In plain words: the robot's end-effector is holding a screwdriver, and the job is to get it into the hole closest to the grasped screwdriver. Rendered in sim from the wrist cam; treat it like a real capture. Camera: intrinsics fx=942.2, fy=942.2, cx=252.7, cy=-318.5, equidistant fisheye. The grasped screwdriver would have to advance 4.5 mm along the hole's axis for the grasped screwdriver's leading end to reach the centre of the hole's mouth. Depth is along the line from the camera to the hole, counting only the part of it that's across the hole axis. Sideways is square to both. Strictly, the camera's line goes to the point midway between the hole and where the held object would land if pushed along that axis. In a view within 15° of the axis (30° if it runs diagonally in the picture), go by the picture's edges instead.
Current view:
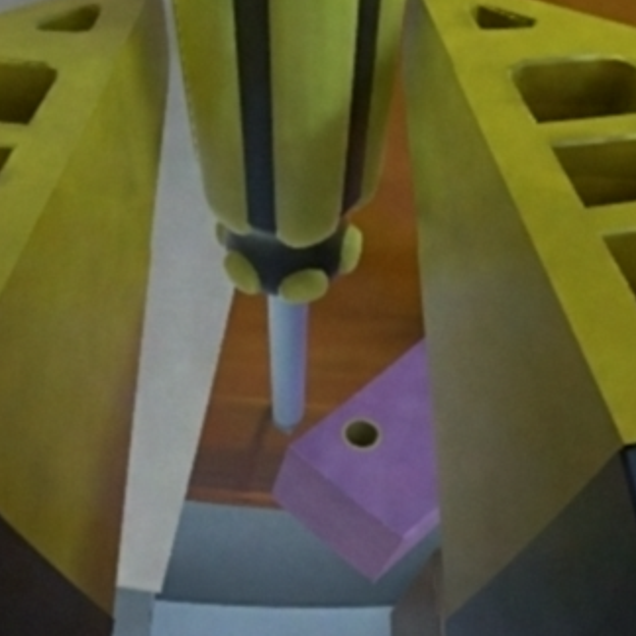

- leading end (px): (288, 431)
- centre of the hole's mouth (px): (361, 434)
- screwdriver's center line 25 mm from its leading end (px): (288, 391)
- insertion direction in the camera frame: [-0.12, 0.96, 0.27]
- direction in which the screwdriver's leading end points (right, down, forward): [0.03, 0.89, 0.45]
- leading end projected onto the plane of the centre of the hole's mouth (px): (284, 441)
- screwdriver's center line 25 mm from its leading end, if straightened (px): (308, 370)

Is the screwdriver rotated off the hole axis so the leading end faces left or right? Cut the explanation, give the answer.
right

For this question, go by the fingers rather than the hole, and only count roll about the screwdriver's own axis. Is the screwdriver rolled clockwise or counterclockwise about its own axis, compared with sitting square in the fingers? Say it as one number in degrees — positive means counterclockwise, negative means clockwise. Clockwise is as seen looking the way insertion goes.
-31

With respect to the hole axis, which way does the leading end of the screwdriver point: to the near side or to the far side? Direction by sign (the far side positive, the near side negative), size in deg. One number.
13

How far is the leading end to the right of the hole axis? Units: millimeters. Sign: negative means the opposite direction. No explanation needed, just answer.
-14.1

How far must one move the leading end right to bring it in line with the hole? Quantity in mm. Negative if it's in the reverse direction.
14.1

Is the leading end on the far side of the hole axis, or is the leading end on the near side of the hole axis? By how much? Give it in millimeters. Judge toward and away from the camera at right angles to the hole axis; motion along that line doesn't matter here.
near side, 7.6 mm

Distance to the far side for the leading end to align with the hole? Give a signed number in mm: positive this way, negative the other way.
7.6
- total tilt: 14°
